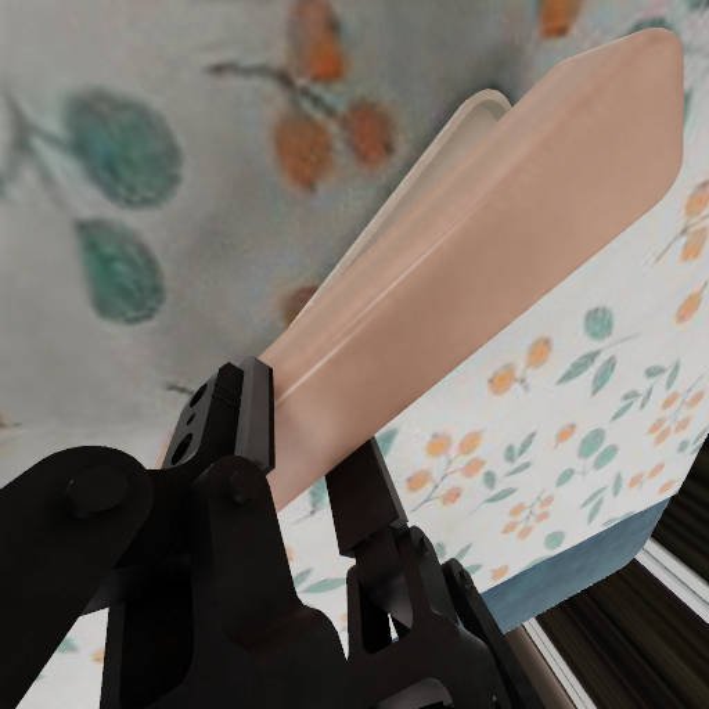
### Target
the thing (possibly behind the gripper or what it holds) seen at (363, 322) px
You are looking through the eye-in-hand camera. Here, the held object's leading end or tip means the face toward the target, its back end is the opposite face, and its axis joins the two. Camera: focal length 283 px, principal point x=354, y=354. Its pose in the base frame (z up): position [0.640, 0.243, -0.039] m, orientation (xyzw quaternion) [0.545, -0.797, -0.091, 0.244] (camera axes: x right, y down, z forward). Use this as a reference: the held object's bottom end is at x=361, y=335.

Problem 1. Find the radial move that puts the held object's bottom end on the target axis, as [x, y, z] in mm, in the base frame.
[-6.6, -7.4, 0.0]
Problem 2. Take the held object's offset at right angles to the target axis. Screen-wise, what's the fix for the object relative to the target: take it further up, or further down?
Take it further down on the screen.
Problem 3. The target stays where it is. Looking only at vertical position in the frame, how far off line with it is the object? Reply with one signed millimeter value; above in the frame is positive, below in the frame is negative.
+4.1 mm
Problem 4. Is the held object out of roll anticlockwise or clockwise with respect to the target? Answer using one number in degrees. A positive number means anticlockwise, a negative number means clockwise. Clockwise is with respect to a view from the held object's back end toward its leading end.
-5.5
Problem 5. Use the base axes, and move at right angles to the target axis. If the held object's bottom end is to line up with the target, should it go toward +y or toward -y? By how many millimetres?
-y, 7.4 mm
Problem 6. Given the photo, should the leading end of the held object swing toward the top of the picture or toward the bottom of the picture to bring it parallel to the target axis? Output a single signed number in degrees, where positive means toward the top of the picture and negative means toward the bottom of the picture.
-6.8
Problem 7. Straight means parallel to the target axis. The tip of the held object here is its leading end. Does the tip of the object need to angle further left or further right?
Further left
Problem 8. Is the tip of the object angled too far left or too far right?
Too far right
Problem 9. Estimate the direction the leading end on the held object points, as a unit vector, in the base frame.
[0.10, -0.06, -0.99]
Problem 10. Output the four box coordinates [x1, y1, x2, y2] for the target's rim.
[197, 82, 539, 484]
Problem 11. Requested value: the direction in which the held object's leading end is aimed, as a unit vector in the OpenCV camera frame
[-0.26, -0.52, 0.81]
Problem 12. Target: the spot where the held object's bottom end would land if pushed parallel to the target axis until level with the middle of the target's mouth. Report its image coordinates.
x=344, y=315
